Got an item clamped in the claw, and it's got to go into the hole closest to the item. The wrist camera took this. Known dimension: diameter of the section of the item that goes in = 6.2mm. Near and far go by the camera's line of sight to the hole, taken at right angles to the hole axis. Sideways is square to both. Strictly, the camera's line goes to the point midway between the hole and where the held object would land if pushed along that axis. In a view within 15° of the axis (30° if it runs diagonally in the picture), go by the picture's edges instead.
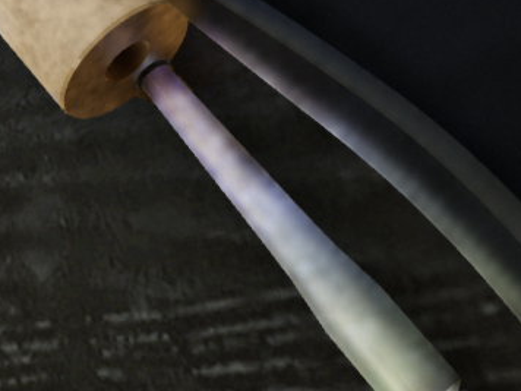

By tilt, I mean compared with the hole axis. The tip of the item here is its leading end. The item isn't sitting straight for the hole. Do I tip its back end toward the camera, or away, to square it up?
Toward
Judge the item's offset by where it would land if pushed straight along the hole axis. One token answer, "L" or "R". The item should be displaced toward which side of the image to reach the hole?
L
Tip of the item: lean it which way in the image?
Left
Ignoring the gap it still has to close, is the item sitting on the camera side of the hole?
No
